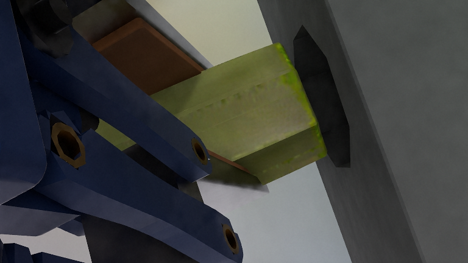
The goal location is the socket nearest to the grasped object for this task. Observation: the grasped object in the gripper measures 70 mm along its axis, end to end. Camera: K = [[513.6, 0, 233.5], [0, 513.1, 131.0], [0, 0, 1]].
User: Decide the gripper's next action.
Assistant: Swing the grasped object's rear end 4° up in the image and 8° toward the camera, pivoting on its leading end. Move the grasped object 1.6 mm down in the image and 5.2 mm toward the camera. Then slide it straight in.
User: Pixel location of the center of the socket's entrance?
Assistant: [318, 98]
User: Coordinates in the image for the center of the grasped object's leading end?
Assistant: [303, 98]
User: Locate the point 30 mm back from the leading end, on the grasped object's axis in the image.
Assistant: [215, 135]
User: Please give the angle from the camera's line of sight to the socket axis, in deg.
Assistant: 75°
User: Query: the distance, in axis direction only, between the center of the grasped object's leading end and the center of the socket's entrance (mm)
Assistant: 3.3 mm
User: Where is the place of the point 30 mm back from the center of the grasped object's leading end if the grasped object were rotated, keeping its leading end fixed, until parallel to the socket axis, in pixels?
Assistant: [212, 129]
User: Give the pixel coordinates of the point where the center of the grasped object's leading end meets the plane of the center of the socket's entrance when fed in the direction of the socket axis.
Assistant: [313, 95]
